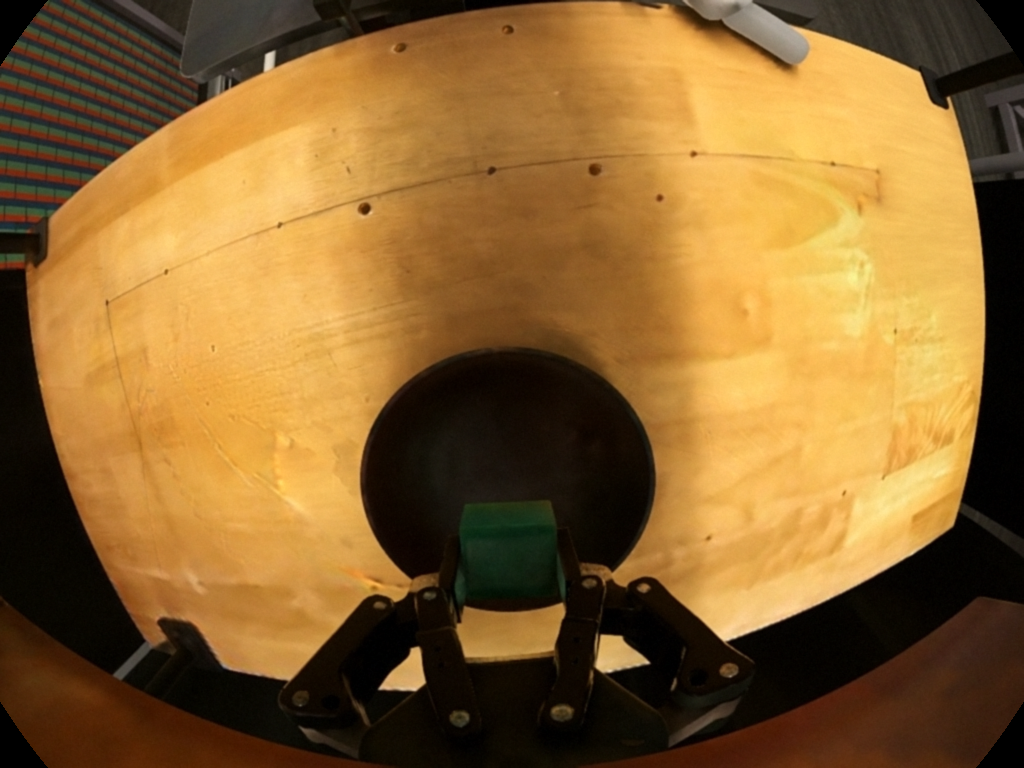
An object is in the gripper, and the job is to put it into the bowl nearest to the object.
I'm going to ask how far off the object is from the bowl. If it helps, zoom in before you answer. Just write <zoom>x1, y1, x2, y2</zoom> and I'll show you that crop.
<zoom>210, 230, 700, 720</zoom>
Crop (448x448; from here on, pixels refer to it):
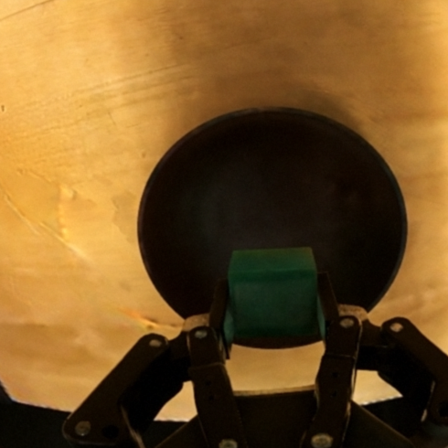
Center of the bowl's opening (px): (272, 247)
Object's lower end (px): (273, 280)
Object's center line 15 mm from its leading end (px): (273, 294)
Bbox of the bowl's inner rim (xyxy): [142, 113, 402, 346]
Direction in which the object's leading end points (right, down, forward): [-0.02, -0.10, 1.00]
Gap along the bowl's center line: 35.5 mm
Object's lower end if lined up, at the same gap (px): (272, 279)
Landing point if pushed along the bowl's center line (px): (273, 248)

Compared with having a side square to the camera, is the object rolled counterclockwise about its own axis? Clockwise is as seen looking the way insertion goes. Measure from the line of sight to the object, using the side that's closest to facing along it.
Yes

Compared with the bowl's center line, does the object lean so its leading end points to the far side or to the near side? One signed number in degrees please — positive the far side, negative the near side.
+6

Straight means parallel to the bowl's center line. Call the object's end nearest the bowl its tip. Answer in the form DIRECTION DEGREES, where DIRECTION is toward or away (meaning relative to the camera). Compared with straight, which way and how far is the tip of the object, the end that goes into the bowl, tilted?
away 6

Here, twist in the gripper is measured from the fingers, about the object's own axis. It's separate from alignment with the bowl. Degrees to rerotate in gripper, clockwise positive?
-2°
